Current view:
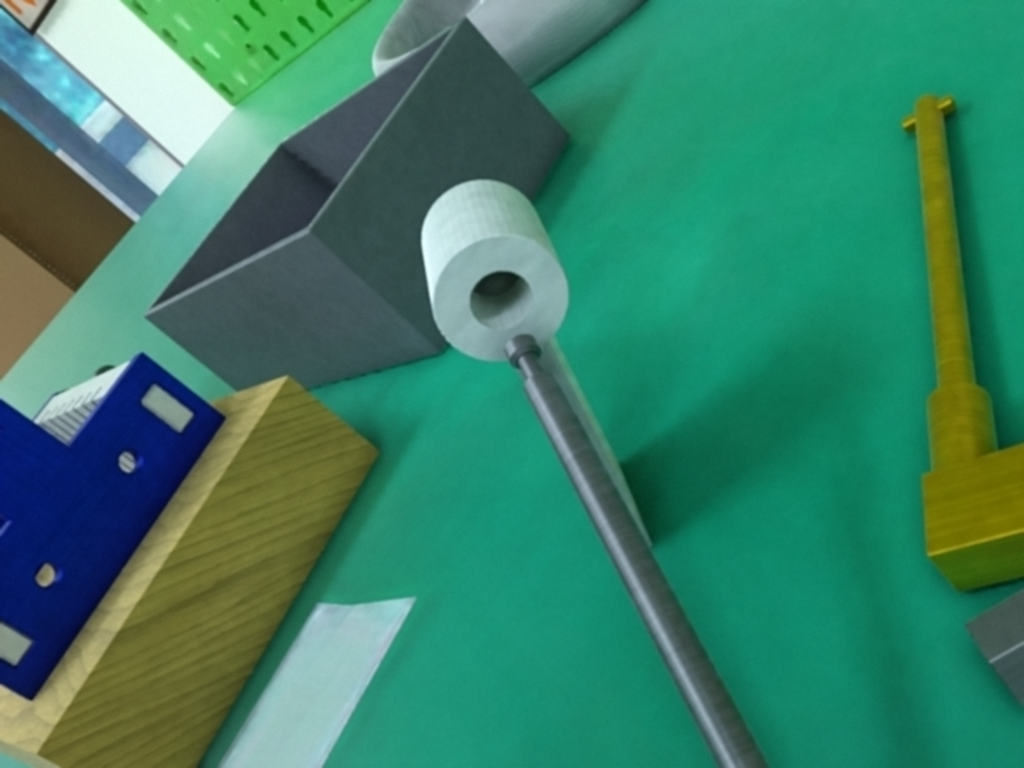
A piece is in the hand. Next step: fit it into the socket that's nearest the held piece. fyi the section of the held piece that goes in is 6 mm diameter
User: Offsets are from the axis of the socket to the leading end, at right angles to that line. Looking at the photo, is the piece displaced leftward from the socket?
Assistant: No
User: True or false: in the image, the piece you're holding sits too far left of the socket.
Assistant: False
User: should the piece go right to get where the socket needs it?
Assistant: no
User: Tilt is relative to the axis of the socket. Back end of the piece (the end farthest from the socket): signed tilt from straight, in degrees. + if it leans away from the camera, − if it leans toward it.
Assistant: 22°
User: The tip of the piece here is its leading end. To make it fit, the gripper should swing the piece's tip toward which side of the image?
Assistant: Right
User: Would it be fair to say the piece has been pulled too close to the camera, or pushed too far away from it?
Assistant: pushed
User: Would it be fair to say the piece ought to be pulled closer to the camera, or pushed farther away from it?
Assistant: pulled
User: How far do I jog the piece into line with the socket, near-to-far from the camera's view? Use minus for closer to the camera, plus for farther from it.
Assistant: -7.4 mm
